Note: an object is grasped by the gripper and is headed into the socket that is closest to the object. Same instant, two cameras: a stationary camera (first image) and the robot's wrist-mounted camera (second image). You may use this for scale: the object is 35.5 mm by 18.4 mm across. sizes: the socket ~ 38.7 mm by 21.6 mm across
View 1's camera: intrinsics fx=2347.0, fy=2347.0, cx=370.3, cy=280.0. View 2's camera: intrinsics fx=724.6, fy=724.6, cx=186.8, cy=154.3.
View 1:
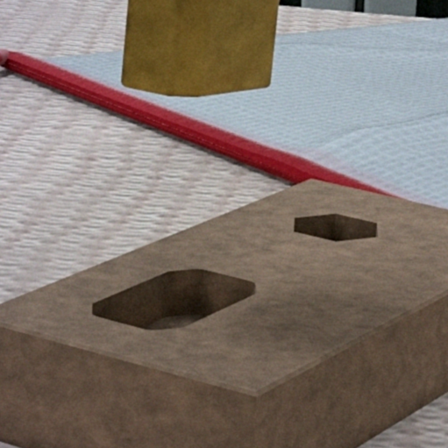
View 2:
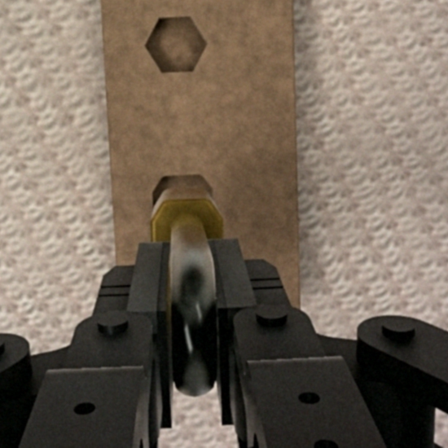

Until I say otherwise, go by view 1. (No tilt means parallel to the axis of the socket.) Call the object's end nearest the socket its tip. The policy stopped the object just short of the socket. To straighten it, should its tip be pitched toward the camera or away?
Its tip should be pitched away from the camera.

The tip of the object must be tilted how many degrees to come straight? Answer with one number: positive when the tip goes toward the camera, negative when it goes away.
-5°

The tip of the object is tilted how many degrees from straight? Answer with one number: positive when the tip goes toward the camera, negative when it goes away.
+5°

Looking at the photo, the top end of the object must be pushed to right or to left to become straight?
left

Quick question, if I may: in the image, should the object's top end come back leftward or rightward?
It should come back 3° leftward.

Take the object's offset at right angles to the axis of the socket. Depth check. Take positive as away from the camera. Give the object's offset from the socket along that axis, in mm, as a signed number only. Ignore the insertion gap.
+4.1

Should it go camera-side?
Yes.

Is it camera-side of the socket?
No.

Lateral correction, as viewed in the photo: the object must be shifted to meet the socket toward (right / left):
Left

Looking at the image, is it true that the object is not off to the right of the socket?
No
